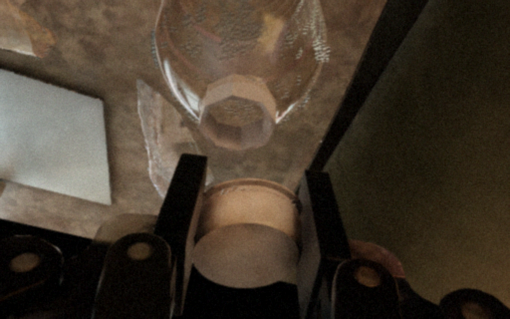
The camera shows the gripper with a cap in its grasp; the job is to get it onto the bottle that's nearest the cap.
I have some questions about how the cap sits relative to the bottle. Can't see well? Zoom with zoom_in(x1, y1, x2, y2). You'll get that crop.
zoom_in(50, 10, 340, 300)
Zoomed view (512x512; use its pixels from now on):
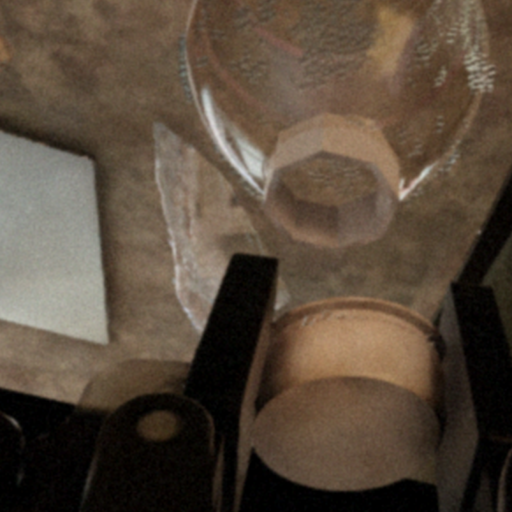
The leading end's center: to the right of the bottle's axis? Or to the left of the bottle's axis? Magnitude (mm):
4 mm right
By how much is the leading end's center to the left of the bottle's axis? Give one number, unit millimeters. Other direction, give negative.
-4
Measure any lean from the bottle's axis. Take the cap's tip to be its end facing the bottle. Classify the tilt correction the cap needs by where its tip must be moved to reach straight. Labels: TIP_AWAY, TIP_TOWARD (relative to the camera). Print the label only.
TIP_TOWARD
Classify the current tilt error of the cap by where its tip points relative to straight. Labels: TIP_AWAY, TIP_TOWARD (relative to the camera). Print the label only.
TIP_AWAY
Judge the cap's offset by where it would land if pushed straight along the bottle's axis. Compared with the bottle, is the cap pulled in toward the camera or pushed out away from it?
Pushed out
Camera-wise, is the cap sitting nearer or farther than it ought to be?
farther
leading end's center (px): (350,365)
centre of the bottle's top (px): (330,205)
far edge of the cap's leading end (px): (348,426)
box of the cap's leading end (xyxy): [251, 294, 448, 426]
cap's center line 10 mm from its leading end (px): (351,417)
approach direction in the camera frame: [0.00, -0.72, 0.69]
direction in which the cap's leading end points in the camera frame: [-0.02, -0.65, 0.76]
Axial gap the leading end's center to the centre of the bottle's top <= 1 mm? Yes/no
no
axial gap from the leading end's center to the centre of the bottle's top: 33 mm
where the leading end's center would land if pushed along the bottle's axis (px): (352,221)
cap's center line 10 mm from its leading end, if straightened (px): (350,420)
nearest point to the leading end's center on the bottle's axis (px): (324,349)
